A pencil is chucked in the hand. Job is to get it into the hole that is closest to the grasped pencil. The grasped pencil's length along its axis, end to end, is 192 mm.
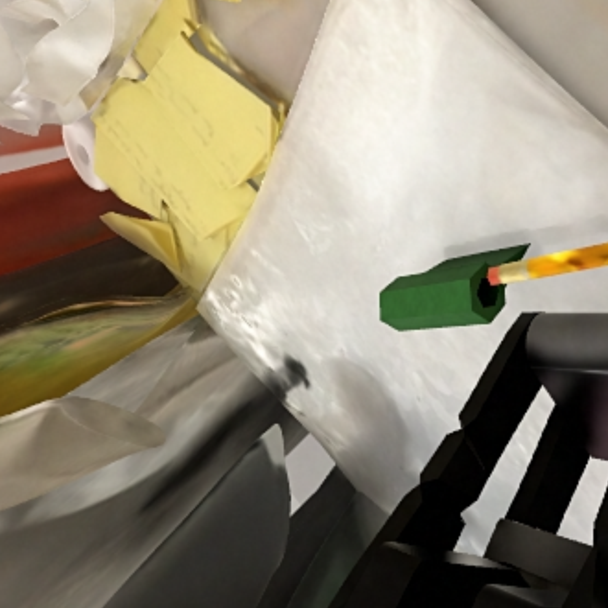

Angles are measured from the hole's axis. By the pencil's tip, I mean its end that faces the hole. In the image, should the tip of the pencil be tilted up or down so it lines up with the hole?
up
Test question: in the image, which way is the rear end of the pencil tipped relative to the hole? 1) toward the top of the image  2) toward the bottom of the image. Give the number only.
1
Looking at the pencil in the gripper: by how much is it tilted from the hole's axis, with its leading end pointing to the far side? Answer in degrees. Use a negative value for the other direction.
-6
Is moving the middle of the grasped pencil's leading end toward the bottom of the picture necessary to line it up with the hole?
Yes
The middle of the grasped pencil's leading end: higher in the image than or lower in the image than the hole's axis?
Higher
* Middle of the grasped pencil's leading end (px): (490,276)
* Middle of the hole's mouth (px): (488,292)
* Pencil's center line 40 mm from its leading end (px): (584,258)
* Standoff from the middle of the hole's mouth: 0.21 cm
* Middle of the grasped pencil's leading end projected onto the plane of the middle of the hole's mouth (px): (486,277)
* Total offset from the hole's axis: 0.52 cm
